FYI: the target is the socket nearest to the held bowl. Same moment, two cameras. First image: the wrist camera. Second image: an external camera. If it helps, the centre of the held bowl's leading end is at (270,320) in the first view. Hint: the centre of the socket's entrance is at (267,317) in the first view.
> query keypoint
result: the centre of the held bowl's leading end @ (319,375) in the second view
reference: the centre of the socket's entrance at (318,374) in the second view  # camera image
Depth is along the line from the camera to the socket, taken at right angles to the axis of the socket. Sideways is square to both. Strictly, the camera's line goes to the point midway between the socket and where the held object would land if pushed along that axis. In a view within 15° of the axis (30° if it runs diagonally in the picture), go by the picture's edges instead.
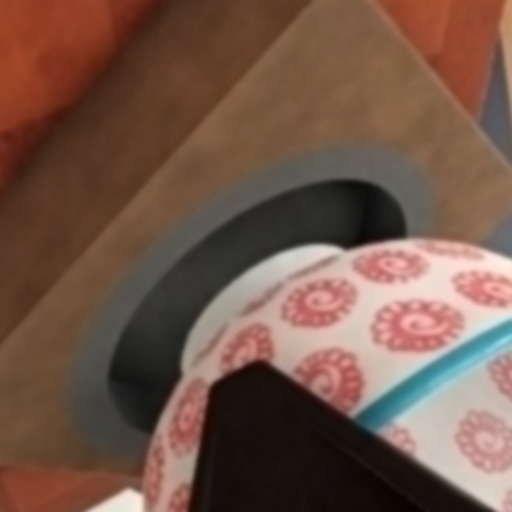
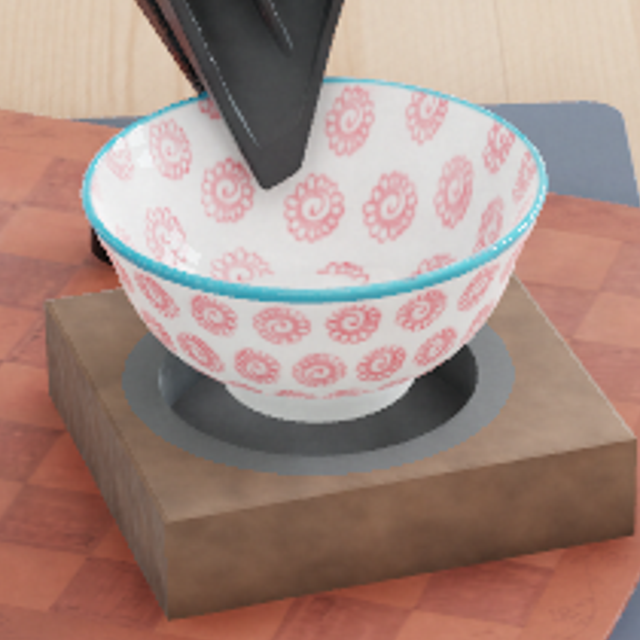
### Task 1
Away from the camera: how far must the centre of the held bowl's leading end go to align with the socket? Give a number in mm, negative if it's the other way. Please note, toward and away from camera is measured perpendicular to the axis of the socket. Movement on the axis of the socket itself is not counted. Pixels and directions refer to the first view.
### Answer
-1.4
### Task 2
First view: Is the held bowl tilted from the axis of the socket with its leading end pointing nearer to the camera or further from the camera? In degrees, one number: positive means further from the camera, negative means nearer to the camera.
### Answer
0.0
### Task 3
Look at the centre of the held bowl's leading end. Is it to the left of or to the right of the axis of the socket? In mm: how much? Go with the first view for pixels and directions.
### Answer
Right, 0.2 mm
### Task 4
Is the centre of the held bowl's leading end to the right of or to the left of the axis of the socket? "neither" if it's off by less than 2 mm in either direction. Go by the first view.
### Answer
neither
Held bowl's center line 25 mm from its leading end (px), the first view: (328,397)
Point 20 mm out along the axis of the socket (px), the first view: (313,378)
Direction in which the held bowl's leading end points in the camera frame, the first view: [-0.51, -0.63, 0.59]
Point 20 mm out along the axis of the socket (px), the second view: (316,307)
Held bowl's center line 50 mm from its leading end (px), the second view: (314,208)
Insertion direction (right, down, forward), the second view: [0.02, 0.87, 0.50]
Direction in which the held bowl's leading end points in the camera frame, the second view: [0.03, 0.87, 0.50]
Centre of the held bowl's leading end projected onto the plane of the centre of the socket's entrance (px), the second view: (319,376)
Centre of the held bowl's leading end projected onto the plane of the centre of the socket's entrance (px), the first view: (269,319)
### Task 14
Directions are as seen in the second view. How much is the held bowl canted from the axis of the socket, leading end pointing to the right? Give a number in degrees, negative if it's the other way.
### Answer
+0.5
